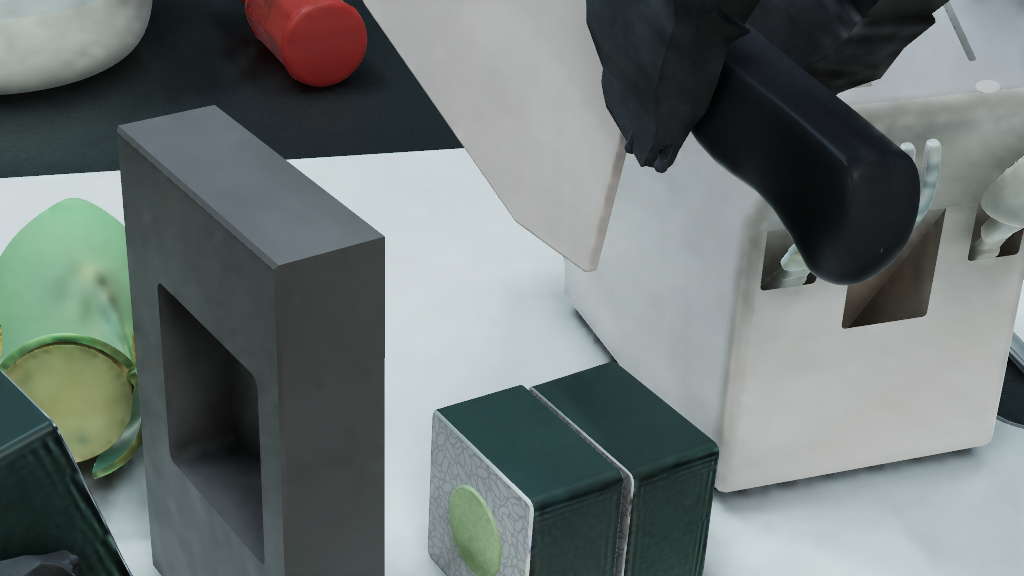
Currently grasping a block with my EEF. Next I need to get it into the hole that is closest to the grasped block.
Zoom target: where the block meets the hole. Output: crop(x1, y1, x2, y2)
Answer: crop(0, 36, 540, 576)
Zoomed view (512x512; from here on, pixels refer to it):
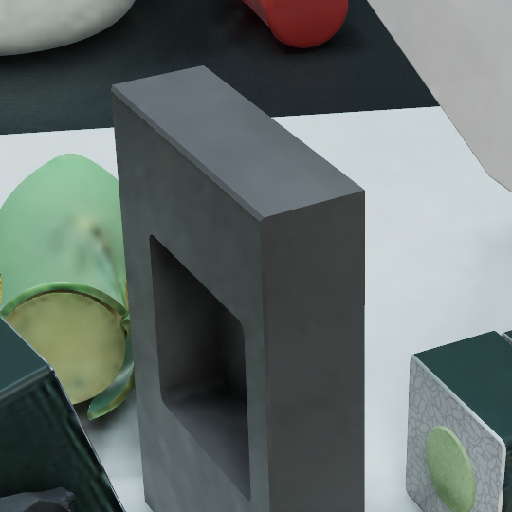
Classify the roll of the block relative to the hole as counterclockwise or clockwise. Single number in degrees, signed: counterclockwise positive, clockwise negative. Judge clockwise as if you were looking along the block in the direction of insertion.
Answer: 12
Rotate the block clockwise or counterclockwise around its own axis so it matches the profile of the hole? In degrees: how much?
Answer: 12 degrees clockwise
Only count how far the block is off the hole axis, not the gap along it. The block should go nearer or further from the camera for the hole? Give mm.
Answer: Nearer, 4.8 mm.
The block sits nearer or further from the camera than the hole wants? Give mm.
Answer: Further, 4.8 mm.
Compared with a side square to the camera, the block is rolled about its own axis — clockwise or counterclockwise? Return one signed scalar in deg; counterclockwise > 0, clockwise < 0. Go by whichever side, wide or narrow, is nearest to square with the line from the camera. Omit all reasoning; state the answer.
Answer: -26
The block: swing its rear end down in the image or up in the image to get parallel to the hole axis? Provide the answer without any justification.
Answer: Up
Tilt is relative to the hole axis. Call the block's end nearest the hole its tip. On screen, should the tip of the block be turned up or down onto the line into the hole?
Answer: down
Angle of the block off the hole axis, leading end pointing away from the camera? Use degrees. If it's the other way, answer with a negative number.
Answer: -8
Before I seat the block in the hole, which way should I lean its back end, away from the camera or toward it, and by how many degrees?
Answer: Toward the camera, by 8 degrees.
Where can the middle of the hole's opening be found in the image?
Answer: (199, 365)
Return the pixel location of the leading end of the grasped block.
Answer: (66, 413)
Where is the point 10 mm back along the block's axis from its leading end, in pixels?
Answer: (15, 443)
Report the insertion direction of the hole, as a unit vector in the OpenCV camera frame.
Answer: [0.82, -0.25, 0.51]
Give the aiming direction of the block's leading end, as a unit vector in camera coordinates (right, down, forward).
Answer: [0.79, -0.48, 0.38]
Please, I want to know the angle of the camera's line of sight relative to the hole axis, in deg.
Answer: 70
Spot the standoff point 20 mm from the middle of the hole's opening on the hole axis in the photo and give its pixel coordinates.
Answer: (95, 398)
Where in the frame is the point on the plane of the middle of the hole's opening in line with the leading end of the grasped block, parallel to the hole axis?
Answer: (192, 373)
